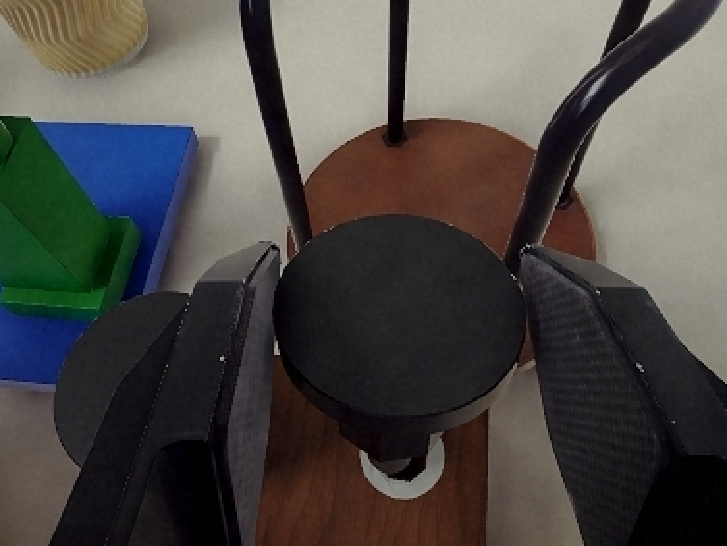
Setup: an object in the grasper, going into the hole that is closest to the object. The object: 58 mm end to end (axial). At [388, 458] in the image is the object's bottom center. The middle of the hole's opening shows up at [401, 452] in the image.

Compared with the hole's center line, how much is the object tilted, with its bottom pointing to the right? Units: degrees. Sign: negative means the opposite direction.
-2

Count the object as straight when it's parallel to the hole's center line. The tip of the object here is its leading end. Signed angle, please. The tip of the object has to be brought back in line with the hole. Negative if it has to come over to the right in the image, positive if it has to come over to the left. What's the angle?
-2°

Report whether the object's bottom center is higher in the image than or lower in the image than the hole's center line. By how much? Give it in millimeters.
Lower, 2.5 mm

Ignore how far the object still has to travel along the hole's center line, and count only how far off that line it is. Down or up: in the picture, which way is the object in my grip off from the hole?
down

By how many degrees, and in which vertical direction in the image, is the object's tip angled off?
13° down

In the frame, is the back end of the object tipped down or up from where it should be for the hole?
up

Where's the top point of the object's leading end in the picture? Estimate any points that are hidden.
[387, 440]

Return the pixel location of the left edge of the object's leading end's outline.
[370, 458]

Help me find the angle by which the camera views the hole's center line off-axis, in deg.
11 deg

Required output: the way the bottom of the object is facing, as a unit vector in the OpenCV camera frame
[0.05, 0.71, 0.70]

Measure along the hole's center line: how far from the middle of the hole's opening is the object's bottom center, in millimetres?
Unclear when looking along the axis: about 0 to 11 mm. A look from the side would help.

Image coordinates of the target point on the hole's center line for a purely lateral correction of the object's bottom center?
[402, 446]

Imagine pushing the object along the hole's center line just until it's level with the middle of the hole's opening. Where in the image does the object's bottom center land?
[388, 464]
